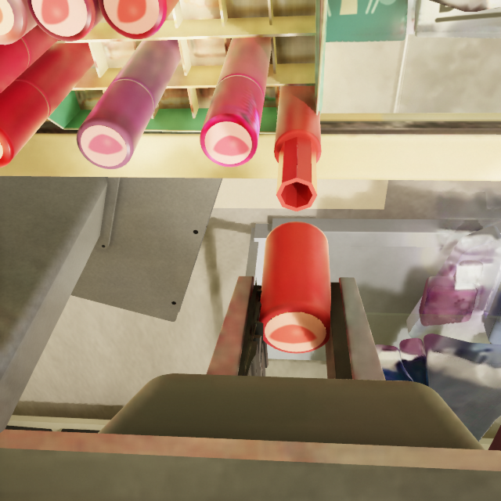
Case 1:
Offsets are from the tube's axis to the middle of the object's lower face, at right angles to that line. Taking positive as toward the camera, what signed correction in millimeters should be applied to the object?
-3 mm
